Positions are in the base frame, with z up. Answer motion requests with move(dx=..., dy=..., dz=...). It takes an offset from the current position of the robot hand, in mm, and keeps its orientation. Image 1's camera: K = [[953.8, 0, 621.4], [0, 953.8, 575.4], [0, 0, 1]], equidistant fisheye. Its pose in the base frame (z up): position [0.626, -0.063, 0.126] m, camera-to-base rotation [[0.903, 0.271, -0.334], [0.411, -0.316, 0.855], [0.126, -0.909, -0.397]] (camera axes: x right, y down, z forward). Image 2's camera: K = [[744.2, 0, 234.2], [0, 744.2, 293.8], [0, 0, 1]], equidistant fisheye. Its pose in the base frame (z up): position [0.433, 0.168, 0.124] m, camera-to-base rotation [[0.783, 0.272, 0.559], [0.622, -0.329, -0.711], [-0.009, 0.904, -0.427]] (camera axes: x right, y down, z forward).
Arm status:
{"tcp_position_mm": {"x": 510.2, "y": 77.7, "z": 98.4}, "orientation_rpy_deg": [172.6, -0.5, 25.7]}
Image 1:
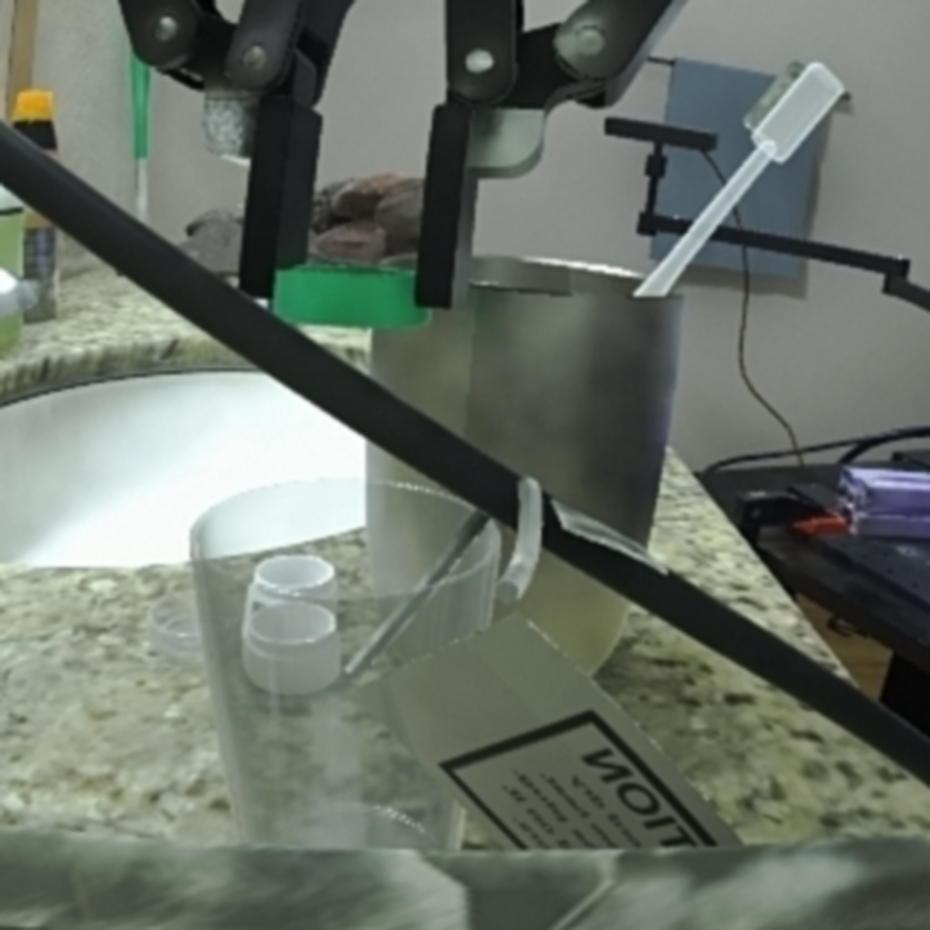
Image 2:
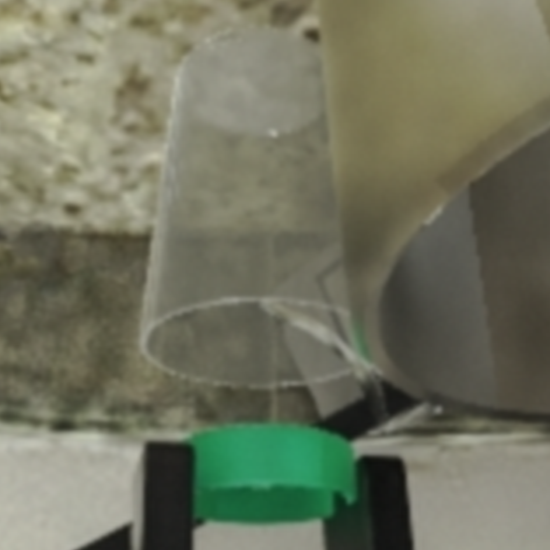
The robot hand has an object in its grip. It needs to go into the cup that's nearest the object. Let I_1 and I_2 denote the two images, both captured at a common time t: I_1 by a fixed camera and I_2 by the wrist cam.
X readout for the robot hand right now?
510.2
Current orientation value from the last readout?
[172.6, -0.5, 25.7]
